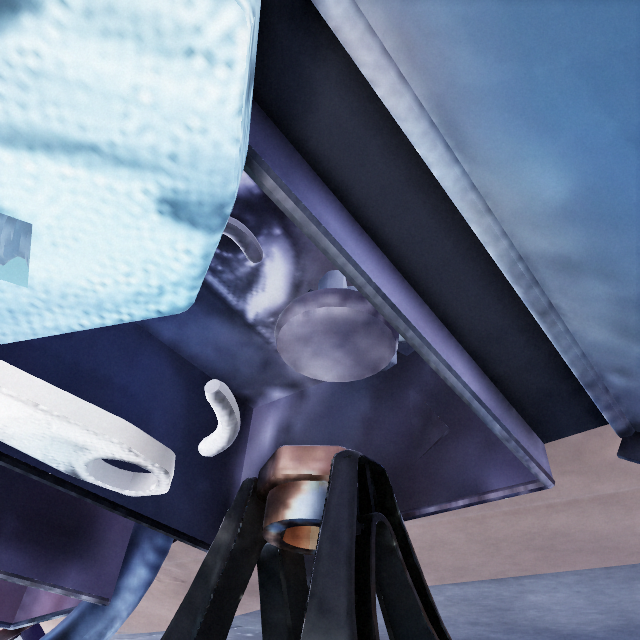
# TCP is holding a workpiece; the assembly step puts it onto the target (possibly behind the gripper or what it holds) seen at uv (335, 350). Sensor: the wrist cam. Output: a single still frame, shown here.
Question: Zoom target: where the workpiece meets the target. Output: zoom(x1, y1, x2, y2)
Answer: zoom(180, 230, 570, 620)
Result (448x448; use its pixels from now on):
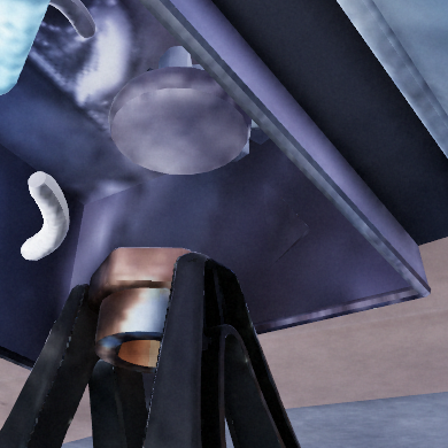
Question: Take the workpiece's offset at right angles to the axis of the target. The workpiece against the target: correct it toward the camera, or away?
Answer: toward the camera
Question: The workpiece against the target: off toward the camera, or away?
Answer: away
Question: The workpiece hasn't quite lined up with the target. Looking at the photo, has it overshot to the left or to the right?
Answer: It has overshot to the left.
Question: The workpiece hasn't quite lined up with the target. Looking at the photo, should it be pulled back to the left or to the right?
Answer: It should be pulled back to the right.
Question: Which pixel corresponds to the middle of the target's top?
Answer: [178, 138]
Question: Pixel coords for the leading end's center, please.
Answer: [158, 275]
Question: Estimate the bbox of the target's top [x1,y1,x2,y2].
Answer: [109, 91, 246, 178]
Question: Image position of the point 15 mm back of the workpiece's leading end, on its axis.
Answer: [152, 348]
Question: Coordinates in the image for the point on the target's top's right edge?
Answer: [247, 142]
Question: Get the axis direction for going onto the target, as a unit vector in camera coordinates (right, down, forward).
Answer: [0.06, -0.74, 0.67]
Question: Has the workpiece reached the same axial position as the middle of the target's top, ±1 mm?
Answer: no
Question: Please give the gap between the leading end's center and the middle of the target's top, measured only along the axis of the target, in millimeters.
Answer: 25.9 mm
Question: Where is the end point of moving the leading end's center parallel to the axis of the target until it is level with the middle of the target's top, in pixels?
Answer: [165, 172]
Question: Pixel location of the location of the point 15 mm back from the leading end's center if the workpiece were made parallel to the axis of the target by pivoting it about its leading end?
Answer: [153, 348]
